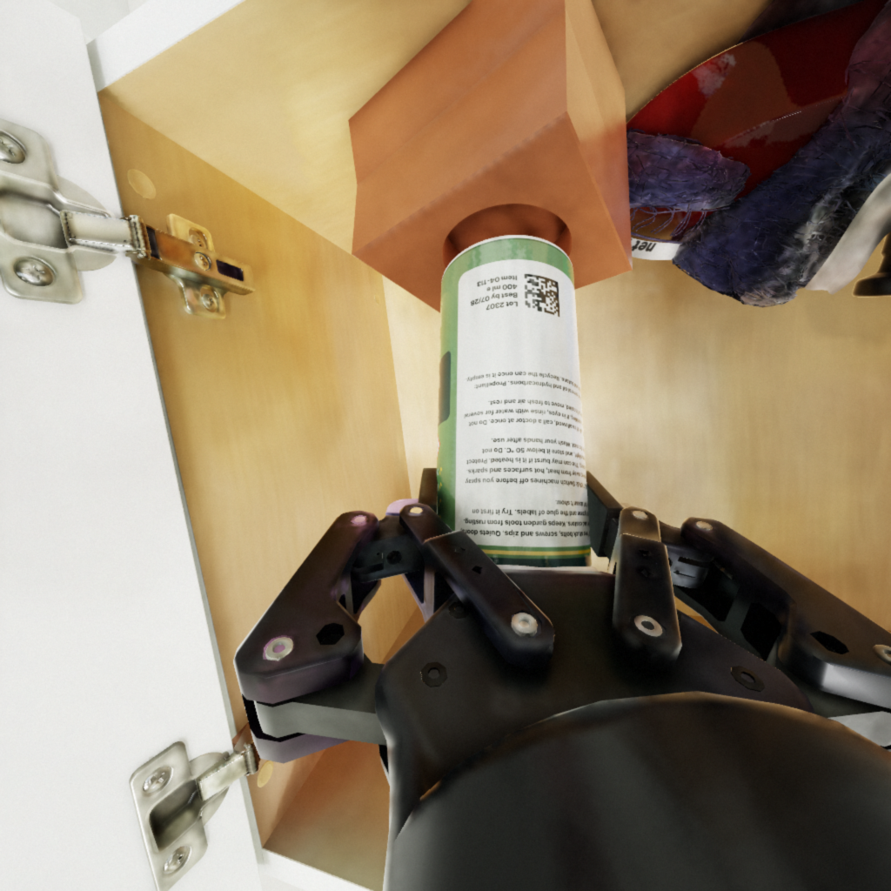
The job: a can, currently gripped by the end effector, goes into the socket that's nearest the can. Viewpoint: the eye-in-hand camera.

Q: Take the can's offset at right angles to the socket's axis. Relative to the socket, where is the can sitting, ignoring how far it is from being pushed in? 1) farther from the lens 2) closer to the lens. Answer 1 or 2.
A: 2

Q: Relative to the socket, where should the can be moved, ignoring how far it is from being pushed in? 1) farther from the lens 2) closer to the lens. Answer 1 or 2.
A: 1

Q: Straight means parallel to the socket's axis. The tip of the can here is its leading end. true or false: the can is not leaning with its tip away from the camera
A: false
